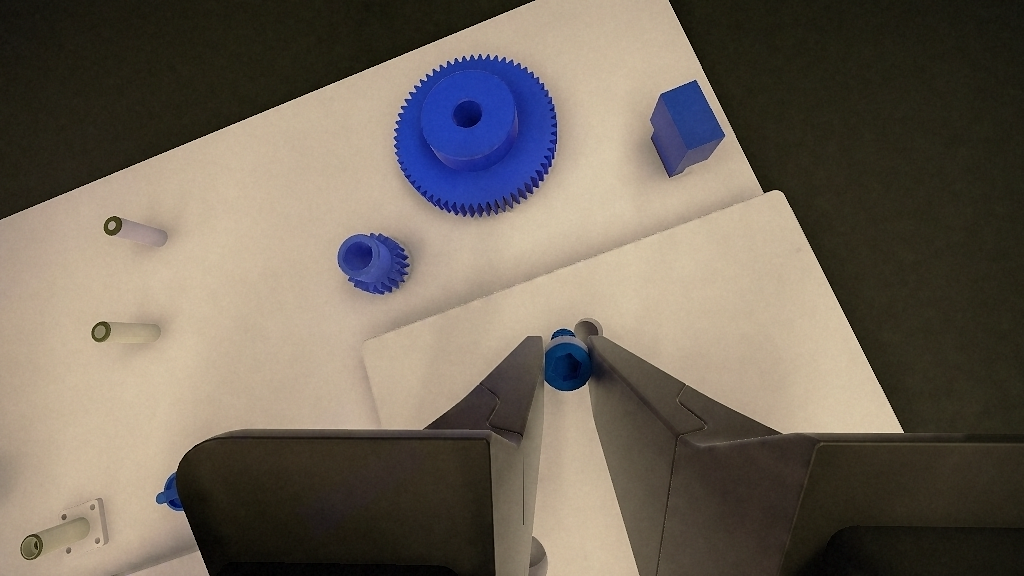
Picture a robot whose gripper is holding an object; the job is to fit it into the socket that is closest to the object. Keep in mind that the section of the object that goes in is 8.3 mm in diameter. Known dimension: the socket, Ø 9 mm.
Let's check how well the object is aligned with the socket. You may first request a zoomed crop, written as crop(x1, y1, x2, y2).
crop(490, 270, 630, 410)
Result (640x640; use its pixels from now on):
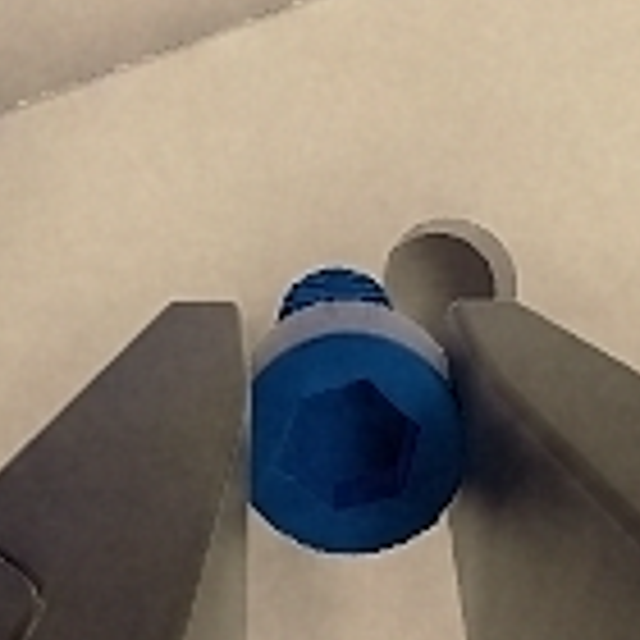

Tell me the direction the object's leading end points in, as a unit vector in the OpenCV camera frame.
[0.09, -0.11, 0.99]

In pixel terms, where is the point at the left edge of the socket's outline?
(384, 284)

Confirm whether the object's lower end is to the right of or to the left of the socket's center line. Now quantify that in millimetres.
8.1 mm left

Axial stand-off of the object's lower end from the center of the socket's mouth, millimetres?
Hard to tell when looking along the axis: roughly 0 to 11 mm. A side view would settle it.

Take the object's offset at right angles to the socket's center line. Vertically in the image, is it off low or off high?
Low

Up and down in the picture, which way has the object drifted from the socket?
Down

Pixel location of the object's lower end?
(336, 323)

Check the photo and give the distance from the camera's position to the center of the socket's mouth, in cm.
13.5 cm

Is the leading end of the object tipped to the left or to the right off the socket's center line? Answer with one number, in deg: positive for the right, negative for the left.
-1

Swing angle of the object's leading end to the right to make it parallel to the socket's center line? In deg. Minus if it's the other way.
1

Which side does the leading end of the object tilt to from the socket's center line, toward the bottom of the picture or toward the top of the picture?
Up

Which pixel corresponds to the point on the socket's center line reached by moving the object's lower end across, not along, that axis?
(454, 281)

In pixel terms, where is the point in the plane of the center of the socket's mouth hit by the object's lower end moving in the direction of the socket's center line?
(335, 324)

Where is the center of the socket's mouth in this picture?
(449, 283)

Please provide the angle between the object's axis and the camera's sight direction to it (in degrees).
14
